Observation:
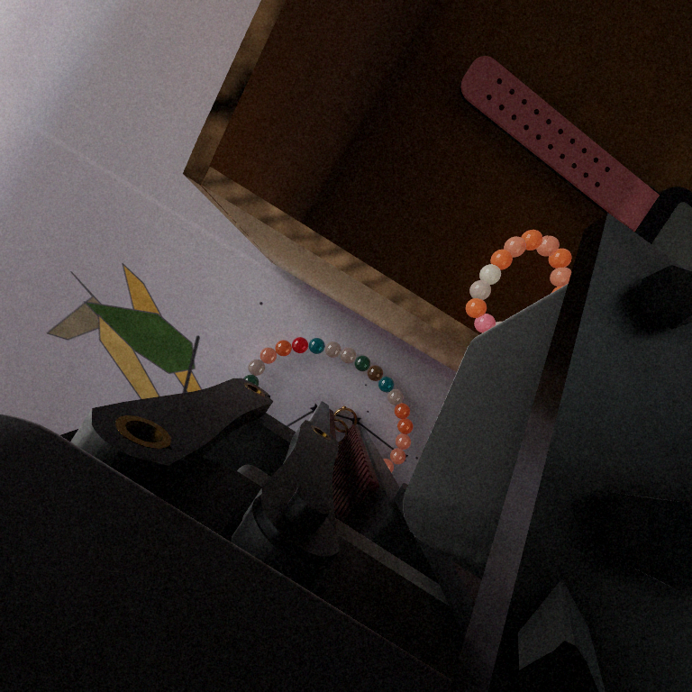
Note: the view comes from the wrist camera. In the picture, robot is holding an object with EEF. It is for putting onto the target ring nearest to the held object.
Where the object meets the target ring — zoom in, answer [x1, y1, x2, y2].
[270, 370, 370, 470]
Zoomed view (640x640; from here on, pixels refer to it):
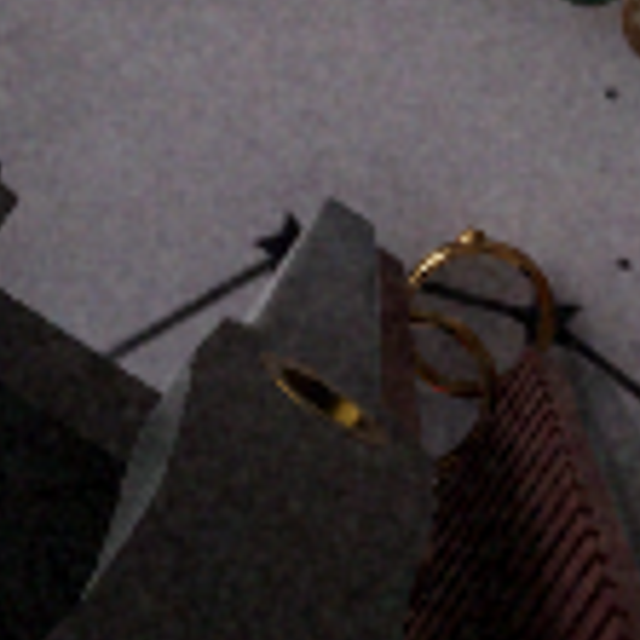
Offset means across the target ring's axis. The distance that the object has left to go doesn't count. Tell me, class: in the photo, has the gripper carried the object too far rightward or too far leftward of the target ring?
It has carried it too far leftward.
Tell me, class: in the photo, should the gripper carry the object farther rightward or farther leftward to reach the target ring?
It should carry it farther rightward.
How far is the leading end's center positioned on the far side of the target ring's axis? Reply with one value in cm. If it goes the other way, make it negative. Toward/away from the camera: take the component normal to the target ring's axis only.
0.29
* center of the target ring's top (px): (476, 317)
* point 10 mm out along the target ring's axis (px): (487, 359)
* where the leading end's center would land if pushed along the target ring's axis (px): (414, 368)
